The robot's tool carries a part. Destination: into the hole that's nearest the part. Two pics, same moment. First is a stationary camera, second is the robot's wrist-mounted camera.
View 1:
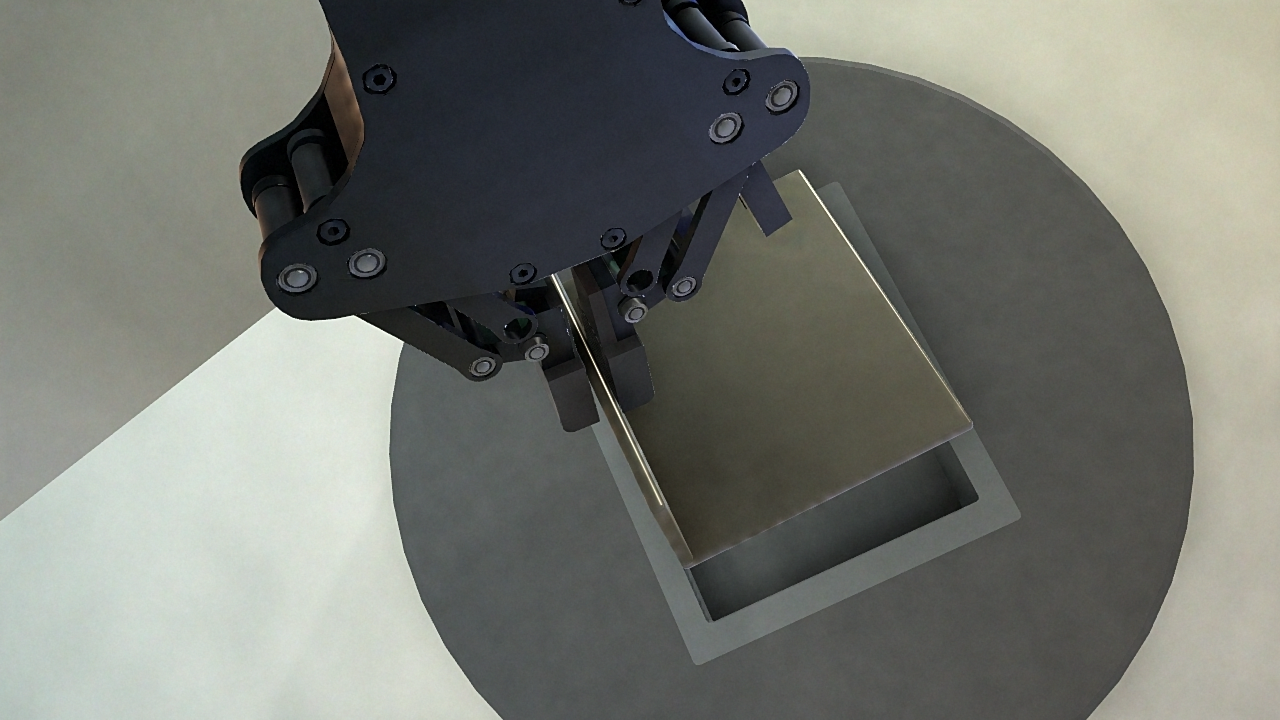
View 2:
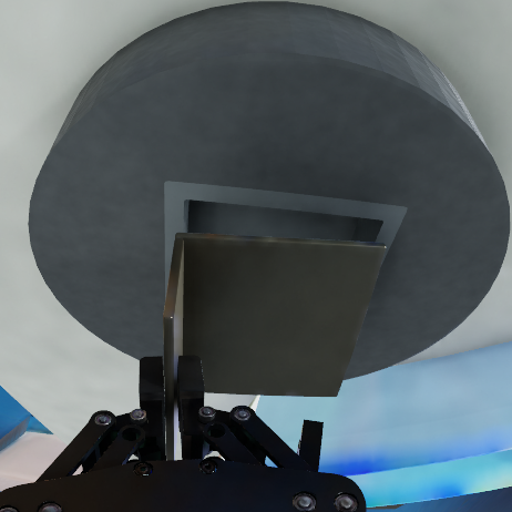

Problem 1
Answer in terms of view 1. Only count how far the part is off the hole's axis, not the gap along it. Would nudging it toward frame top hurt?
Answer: Yes
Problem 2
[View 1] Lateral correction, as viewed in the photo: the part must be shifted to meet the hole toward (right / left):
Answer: Right
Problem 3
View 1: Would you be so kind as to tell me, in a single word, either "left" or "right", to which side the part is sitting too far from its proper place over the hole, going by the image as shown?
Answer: left
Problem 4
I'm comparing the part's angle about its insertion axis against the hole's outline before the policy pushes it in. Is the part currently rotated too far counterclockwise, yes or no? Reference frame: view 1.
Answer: Yes.
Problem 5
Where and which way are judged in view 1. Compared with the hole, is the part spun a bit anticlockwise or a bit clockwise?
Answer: anticlockwise
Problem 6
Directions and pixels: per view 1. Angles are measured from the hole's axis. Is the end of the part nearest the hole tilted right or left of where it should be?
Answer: right
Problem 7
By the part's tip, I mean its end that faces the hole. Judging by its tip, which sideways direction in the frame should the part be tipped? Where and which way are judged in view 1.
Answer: Left
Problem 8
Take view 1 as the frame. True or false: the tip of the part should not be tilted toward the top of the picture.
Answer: False
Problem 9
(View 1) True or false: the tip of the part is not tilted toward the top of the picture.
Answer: True
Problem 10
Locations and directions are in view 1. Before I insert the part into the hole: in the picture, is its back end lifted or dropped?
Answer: Lifted
